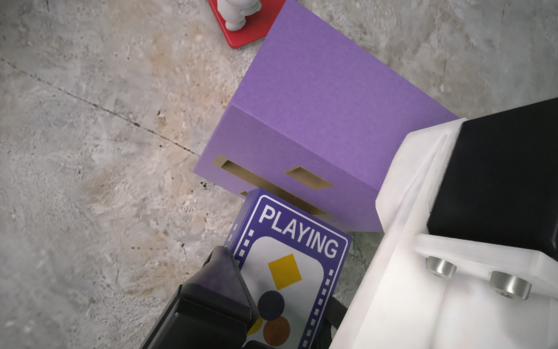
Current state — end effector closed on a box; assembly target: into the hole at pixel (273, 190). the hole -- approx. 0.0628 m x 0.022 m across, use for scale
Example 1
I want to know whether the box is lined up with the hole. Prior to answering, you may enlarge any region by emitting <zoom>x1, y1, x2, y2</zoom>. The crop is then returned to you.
<zoom>170, 69, 450, 349</zoom>
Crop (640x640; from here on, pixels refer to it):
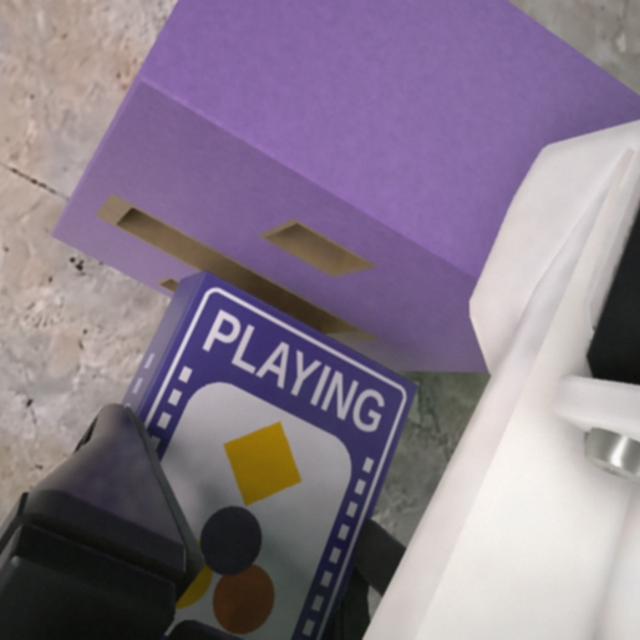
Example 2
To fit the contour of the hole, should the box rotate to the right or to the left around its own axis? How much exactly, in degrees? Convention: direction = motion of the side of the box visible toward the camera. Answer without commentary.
left, 1 deg
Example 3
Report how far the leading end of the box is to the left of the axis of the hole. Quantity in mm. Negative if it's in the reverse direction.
-19.5
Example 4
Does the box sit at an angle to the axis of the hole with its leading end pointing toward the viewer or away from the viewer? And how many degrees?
0 deg
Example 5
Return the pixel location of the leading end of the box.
(299, 330)
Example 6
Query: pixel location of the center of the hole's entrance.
(236, 276)
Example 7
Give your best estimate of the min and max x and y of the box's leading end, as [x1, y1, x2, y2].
[181, 268, 420, 384]
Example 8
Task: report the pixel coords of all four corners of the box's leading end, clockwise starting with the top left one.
(181, 277), (205, 268), (420, 384), (377, 382)
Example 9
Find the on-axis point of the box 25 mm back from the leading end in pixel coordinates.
(259, 427)
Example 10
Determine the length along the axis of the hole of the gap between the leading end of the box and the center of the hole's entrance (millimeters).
6.1 mm
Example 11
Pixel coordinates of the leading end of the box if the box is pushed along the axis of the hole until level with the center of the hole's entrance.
(309, 308)
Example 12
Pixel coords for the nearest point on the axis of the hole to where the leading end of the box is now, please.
(226, 298)
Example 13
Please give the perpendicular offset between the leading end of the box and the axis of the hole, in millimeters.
19.6 mm
